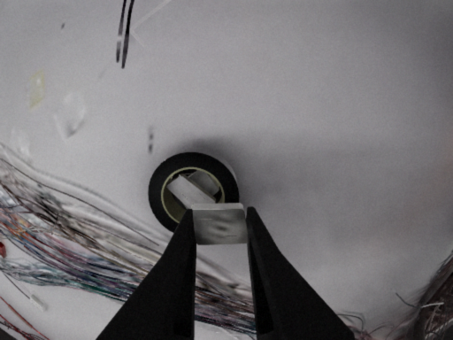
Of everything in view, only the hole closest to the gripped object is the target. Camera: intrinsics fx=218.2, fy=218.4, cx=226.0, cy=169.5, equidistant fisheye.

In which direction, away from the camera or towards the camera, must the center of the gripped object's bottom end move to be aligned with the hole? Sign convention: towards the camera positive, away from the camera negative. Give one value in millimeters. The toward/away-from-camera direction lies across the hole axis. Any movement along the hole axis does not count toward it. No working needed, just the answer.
1.0
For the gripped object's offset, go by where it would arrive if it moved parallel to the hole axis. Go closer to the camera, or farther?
Closer.
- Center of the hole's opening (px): (192, 198)
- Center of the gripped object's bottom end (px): (220, 220)
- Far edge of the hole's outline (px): (188, 225)
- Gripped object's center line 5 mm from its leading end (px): (220, 224)
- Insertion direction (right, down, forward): [-0.01, -0.23, 0.97]
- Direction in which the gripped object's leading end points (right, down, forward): [-0.03, -0.22, 0.97]
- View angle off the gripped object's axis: 26.0°
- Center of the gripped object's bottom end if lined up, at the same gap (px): (187, 212)
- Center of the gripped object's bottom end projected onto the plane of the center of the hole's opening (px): (221, 206)
